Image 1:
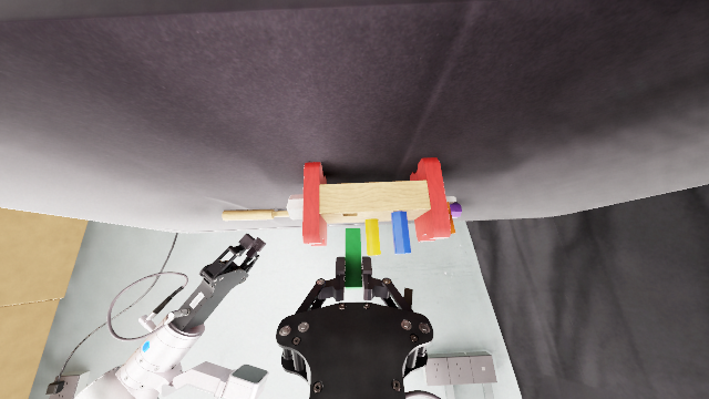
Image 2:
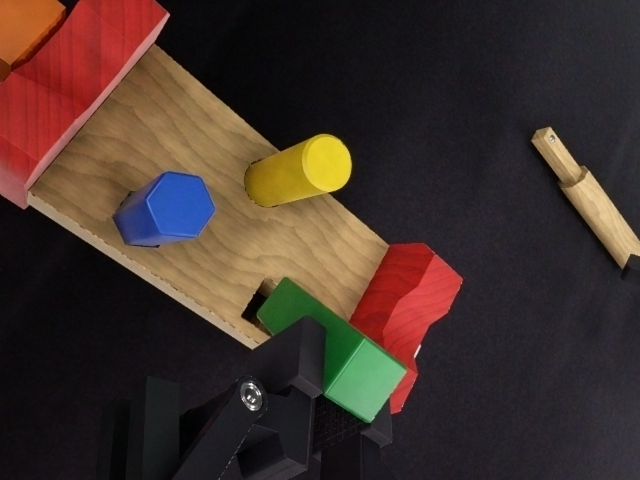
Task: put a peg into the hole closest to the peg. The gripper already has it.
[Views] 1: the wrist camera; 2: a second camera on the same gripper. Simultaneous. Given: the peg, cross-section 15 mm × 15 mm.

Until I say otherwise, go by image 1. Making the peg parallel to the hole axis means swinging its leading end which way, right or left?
Left
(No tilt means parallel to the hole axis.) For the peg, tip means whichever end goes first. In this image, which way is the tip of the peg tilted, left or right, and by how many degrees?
Right, 2 degrees
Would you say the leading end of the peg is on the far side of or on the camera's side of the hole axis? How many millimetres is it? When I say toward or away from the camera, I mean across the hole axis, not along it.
Far side, 0.3 mm
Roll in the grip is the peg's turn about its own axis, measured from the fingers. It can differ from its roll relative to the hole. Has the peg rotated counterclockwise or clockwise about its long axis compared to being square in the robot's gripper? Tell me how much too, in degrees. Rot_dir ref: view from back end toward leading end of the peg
Counterclockwise, 2°
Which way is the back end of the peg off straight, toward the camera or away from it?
Toward the camera, by 14°.
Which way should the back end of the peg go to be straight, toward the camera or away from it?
Away from the camera, by 14°.
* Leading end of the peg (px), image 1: (352,230)
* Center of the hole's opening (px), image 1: (349,215)
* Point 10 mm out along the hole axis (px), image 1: (350,224)
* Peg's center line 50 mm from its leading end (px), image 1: (353,284)
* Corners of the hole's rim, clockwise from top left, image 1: (341,213), (357,213), (357,216), (342,216)
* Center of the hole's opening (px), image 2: (271,308)
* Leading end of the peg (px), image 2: (287,307)
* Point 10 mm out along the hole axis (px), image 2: (284,310)
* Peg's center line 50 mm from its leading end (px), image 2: (360,374)
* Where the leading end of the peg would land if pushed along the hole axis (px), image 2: (266,303)
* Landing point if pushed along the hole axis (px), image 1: (352,214)
